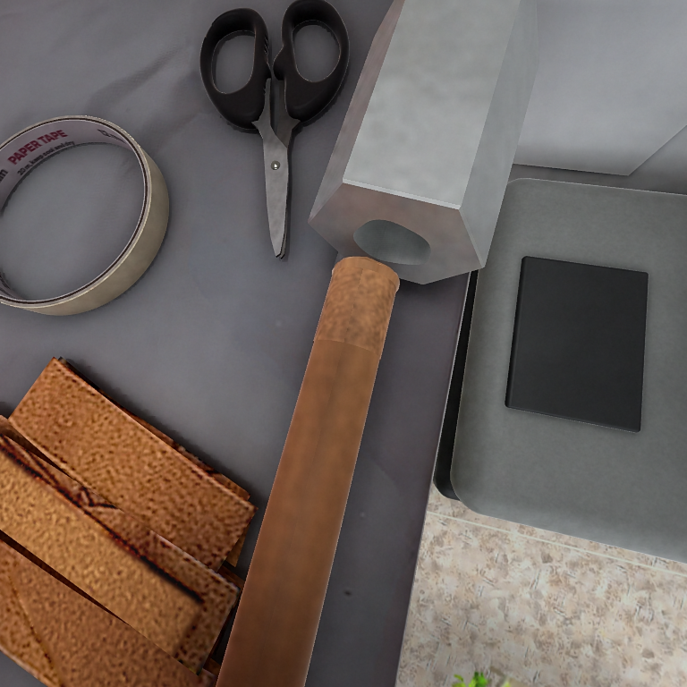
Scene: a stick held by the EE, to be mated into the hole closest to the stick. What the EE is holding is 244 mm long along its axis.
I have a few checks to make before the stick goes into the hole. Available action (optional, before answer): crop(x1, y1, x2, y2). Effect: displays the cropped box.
crop(180, 100, 560, 480)
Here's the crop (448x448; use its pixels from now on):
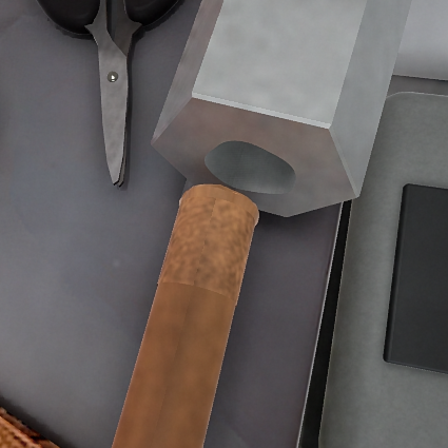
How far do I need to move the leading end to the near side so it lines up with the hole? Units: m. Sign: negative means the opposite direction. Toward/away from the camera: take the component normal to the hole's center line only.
+0.0078
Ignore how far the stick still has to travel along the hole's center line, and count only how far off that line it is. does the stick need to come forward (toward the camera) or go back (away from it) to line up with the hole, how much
forward, 7.8 mm
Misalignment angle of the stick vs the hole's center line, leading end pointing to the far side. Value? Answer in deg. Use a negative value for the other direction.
+5
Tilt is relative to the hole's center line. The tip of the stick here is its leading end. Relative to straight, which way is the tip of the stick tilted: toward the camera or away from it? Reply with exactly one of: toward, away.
away
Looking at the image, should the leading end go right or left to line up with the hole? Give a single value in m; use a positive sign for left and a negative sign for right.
-0.0042
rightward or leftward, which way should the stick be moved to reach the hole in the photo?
rightward
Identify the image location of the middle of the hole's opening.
(250, 170)
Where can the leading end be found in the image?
(220, 203)
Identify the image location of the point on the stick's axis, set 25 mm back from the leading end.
(194, 305)
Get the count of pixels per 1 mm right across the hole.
4.7
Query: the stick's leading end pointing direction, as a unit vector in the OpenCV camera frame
[0.25, -0.94, 0.23]
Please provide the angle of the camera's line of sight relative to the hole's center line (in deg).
63
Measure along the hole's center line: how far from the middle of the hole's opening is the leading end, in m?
0.0060 m
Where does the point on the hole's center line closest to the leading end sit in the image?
(242, 196)
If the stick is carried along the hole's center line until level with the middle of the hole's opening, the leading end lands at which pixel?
(227, 180)
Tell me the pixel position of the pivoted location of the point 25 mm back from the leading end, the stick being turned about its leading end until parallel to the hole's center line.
(187, 304)
